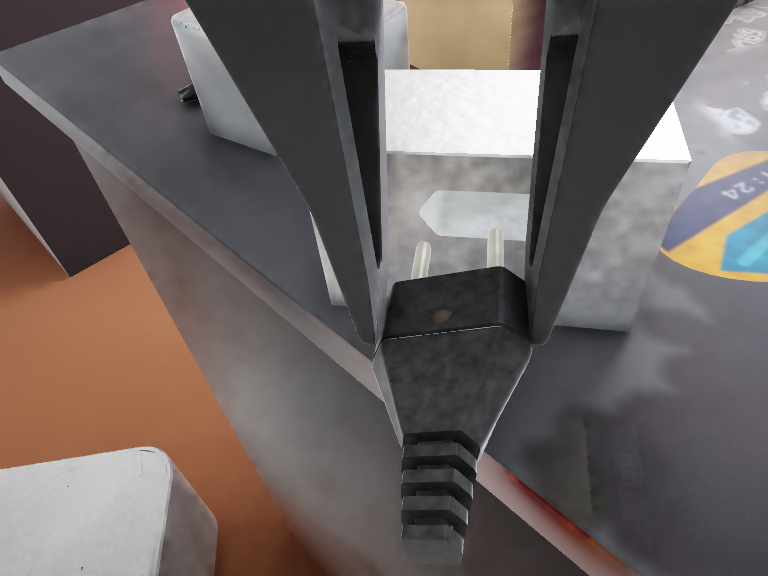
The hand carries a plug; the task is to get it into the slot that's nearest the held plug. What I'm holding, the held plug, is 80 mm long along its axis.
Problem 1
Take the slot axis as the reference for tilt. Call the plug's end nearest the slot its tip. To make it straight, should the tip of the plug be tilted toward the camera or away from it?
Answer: The tip should be tilted 3° toward the camera.
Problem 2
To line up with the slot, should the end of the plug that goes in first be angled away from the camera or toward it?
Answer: toward
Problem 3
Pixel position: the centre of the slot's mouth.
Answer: (486, 216)
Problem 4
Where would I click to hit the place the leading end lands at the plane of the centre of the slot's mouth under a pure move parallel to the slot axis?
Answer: (460, 228)
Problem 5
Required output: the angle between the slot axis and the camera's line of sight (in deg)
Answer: 39°
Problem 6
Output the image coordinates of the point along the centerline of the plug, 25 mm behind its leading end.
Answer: (453, 305)
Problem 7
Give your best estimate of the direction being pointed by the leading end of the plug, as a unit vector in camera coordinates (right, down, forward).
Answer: [0.15, -0.68, 0.72]
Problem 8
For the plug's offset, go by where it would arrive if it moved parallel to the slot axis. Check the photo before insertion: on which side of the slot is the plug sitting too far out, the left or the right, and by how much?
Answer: The left, 6.1 mm
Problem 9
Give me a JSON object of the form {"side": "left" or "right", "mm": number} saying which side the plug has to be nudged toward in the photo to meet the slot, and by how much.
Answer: {"side": "right", "mm": 6.1}
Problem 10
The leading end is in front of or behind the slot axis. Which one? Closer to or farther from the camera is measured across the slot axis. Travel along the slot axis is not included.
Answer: behind
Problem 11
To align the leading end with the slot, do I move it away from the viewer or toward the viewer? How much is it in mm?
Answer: toward, 5.0 mm
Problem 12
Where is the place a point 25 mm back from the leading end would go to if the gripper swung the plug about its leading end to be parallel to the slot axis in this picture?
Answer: (448, 308)
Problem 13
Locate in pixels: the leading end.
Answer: (459, 237)
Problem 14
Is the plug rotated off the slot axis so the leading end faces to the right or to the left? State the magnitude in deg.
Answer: left, 3°
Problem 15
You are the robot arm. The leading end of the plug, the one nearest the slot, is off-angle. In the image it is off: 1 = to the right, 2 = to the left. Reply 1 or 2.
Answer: 2
